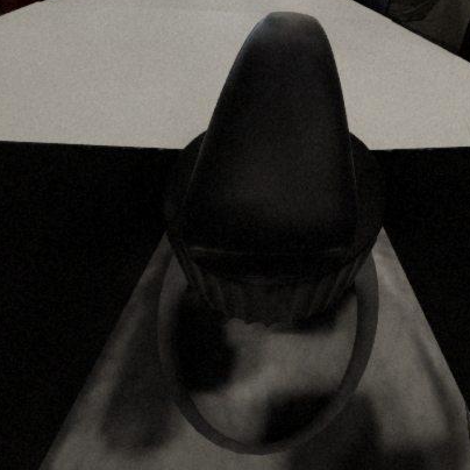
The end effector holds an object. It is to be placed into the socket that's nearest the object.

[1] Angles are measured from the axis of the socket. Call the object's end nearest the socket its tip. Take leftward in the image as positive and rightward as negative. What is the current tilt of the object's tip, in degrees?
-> -2°
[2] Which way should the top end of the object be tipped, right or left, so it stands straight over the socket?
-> It should be tipped right.
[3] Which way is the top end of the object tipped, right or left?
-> It's tipped left.
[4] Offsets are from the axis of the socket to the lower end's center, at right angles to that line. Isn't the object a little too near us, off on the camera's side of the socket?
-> No
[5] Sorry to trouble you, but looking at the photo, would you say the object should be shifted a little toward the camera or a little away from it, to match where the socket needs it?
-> toward
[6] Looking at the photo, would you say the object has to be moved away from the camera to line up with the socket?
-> No
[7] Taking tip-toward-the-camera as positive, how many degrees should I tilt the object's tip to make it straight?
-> -8 degrees
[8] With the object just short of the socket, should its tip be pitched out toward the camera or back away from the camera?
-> Back away from the camera
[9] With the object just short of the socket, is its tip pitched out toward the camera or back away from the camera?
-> Out toward the camera
